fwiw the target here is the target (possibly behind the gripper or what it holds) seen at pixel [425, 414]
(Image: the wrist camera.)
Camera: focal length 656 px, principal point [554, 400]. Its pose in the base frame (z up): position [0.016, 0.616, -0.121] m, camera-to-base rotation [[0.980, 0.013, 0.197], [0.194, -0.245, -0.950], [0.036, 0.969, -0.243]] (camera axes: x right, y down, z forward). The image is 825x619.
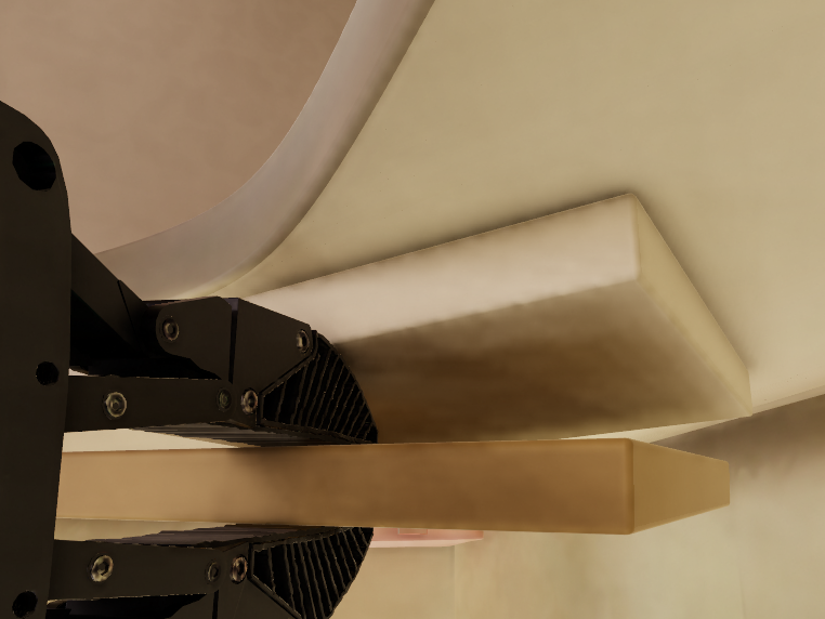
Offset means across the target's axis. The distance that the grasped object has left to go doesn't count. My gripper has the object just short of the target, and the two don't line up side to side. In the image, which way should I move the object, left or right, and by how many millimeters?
Right, 8.0 mm

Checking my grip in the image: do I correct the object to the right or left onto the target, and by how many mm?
Right, 8.0 mm

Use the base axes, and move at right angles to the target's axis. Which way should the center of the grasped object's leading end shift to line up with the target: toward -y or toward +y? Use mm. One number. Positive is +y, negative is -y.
-8.9

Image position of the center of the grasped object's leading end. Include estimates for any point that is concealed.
[401, 458]

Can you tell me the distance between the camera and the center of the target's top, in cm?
24.8 cm

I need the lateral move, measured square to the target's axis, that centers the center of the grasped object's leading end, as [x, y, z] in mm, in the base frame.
[7.8, -8.9, 0.0]

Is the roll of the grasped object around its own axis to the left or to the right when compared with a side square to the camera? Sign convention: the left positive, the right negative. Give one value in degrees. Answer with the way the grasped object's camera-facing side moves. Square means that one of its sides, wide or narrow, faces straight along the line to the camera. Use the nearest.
34

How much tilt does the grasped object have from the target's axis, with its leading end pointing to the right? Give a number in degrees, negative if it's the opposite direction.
1

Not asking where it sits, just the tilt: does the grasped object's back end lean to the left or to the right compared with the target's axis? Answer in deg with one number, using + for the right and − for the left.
-1

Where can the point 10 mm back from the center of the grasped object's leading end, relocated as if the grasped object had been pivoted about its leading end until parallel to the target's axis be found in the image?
[401, 486]

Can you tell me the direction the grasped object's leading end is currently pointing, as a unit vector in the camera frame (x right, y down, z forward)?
[0.00, -0.99, 0.12]

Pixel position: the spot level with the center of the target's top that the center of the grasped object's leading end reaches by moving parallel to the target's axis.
[402, 408]

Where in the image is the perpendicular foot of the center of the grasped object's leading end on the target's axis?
[424, 461]

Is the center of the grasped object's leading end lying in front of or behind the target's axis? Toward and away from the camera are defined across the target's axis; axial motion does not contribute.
in front

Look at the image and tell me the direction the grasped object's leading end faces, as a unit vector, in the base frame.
[0.01, 0.13, -0.99]

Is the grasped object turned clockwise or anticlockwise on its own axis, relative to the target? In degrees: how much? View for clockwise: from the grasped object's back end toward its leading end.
clockwise, 3°

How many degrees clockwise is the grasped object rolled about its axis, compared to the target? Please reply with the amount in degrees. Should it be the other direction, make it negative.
3

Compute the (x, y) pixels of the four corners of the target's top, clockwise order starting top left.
[19, 411], [640, 275], [754, 416], [344, 465]

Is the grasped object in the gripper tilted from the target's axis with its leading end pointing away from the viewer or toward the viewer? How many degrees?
toward, 7°

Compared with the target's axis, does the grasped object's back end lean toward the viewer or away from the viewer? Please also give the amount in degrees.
away, 7°

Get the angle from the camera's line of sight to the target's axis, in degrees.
77°
